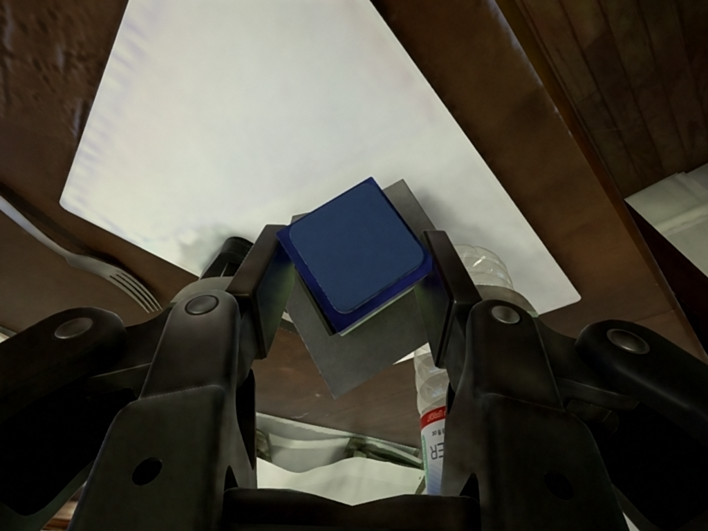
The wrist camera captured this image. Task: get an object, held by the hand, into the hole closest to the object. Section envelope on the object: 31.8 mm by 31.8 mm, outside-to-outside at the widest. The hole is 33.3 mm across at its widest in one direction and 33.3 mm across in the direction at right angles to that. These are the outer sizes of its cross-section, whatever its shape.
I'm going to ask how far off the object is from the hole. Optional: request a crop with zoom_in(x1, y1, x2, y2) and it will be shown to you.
zoom_in(210, 170, 470, 430)
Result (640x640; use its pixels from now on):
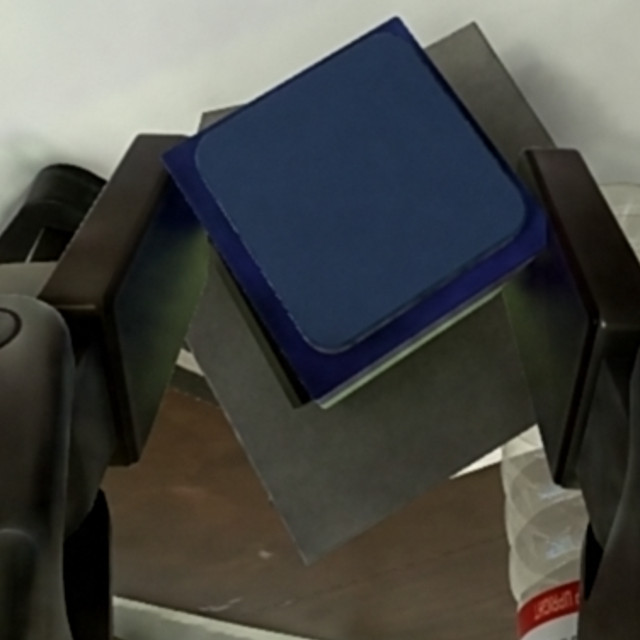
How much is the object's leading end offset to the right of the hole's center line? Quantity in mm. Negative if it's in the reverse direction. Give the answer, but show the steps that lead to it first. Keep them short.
Leading end at [354, 267], hole at [334, 264]
Gap along the axis ≈ 1.4 mm
Pushed straight in, it lands at [354, 268]
Its miss has a component of 20.3 px right
Scale that way ≈ 6.25 px/mm
Offset = 20.3 / 6.25 = 3.2 mm
So: +3.2
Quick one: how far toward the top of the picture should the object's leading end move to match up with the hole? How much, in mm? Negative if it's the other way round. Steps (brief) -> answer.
Leading end at [354, 267], hole at [334, 264]
Gap along the axis ≈ 1.4 mm
Pushed straight in, it lands at [354, 268]
Its miss has a component of 3.7 px toward the bottom of the picture
Scale that way ≈ 6.19 px/mm
Offset = 3.7 / 6.19 = 0.6 mm
So: +0.6
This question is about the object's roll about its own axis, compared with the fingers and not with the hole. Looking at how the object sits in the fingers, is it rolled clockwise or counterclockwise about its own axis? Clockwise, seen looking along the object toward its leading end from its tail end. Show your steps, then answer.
Across its leading end, its midline runs from [268, 322] to [437, 214]
Square in the fingers, that would run from [254, 263] to [455, 270]
So it's rolled about 35° counterclockwise
So: Counterclockwise
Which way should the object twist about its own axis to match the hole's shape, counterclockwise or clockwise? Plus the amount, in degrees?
Clockwise, 3 degrees
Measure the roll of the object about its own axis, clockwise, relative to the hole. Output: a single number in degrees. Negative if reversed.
-3
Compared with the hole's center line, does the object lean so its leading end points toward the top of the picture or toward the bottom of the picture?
Down
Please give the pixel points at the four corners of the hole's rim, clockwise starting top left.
[192, 227], [371, 128], [477, 302], [294, 410]
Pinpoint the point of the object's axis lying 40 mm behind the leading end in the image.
[358, 190]
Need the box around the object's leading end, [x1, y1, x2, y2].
[216, 136, 495, 410]
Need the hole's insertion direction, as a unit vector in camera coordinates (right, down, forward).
[-0.01, 0.19, 0.98]
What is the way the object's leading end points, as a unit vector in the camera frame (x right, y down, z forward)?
[-0.01, 0.25, 0.97]
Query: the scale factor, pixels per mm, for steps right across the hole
6.3
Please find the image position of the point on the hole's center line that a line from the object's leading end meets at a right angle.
[334, 263]
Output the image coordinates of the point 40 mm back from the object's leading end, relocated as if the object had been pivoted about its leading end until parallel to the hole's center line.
[359, 212]
